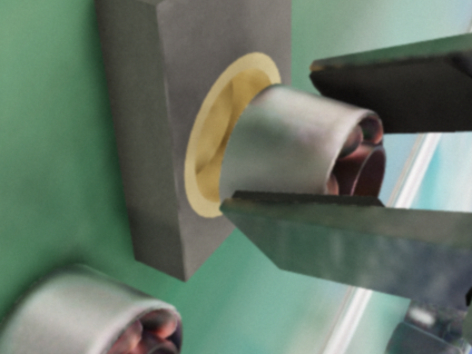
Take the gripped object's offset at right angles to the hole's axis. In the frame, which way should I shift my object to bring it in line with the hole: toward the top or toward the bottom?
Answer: top
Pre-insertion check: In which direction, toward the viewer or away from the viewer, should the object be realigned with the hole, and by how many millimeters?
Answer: Away from the viewer, 9.6 mm
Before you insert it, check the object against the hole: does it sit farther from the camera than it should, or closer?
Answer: Closer
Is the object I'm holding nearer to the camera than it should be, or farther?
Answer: It's nearer than it should be.
